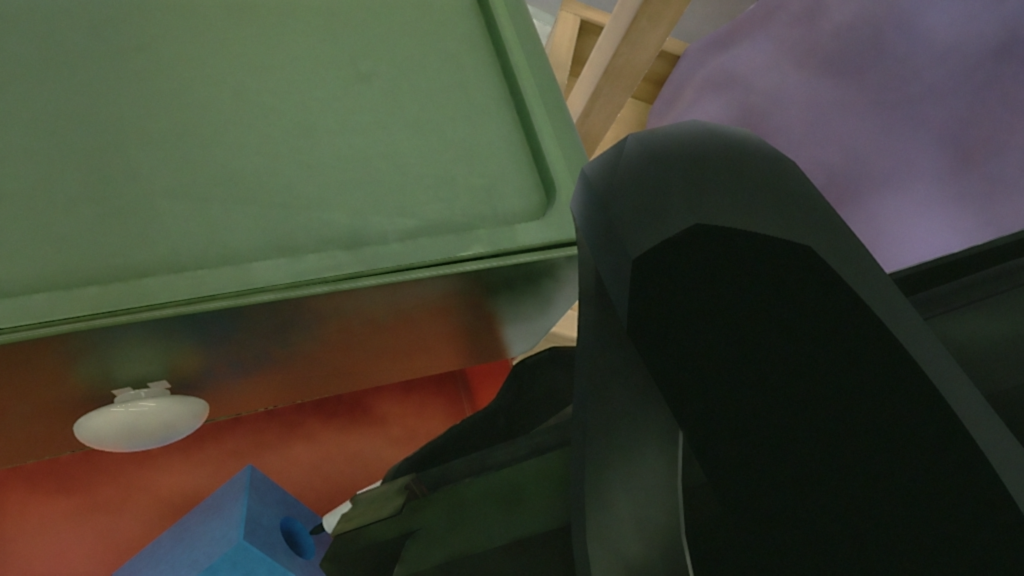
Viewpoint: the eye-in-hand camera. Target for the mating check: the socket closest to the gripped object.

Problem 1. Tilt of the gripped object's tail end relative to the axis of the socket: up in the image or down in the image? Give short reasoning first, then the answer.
Leading end at [310, 533]
10 mm back along its center line: [345, 515]
If it were straight, that would be at [342, 507]
The difference has a component of 8.4 px down in the image
At about 4.16 px/mm, that's 8.4 / 4.16 = 2.0 mm
Its tail end leans asin(2.0 / 10) = 12° that way, so its leading end points up in the image
Answer: Down
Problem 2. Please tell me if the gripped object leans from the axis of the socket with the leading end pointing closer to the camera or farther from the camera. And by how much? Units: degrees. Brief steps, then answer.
If it were straight, the gripped object would be seen about 65° from end-on
It's seen about 61° from end-on
Its tail end leans 65 - 61 = 4° closer to the camera, so its leading end points farther from the camera
Answer: Farther, 4°
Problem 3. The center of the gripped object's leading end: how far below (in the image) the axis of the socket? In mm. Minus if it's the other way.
1.1
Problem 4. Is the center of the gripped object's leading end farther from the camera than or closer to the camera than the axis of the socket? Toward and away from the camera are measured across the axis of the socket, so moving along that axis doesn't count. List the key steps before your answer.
Leading end at [310, 533], socket at [297, 537]
Gap along the axis ≈ 2.2 mm
Pushed straight in, it lands at [303, 539]
Its miss has a component of 3.2 px farther from the camera
Scale that way ≈ 2.04 px/mm
Offset = 3.2 / 2.04 = 1.6 mm
Answer: Farther
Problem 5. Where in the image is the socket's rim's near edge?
[287, 545]
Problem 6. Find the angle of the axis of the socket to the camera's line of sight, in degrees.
64°
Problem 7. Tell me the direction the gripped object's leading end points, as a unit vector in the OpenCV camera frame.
[-0.88, 0.46, 0.07]
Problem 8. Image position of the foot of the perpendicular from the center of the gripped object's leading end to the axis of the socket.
[305, 531]
